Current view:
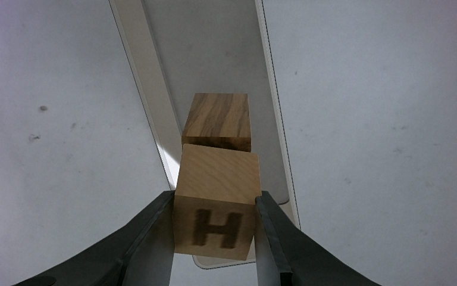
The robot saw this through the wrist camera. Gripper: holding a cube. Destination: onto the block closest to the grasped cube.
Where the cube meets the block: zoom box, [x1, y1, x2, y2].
[170, 100, 320, 250]
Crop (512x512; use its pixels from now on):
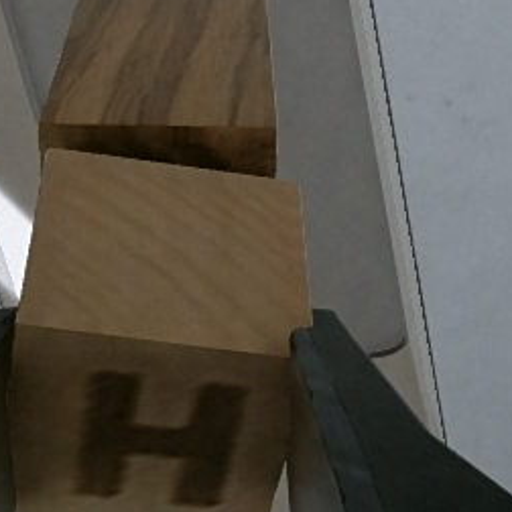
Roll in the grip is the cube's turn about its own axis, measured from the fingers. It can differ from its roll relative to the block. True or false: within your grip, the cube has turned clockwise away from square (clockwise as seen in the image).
True
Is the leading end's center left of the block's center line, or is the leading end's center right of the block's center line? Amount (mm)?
0 mm
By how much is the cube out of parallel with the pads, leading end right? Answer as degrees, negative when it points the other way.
-0.1
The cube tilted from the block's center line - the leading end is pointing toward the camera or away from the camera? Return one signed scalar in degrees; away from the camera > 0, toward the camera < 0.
-9.9
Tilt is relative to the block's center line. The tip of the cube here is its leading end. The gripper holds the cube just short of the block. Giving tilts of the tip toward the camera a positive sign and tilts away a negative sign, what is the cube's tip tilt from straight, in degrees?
+9.9°
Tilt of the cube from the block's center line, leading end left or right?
left
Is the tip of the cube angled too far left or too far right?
Too far left
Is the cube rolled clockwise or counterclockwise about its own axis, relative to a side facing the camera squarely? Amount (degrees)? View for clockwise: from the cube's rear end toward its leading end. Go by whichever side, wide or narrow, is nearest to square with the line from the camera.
clockwise, 6.0°
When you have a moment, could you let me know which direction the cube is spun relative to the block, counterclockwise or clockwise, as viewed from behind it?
Clockwise
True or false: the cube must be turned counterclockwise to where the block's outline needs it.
True
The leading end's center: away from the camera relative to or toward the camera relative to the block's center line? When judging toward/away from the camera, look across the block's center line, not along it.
away
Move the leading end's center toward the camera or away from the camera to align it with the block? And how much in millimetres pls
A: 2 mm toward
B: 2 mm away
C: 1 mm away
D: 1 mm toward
D
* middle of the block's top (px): (158, 231)
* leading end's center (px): (156, 259)
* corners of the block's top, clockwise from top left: (35, 121), (279, 126), (271, 332), (45, 328)
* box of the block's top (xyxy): [35, 121, 279, 332]
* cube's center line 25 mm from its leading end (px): (148, 412)
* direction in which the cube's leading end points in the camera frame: [0.01, -0.58, 0.82]
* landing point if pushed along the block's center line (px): (158, 236)
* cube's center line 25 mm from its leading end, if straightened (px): (144, 380)
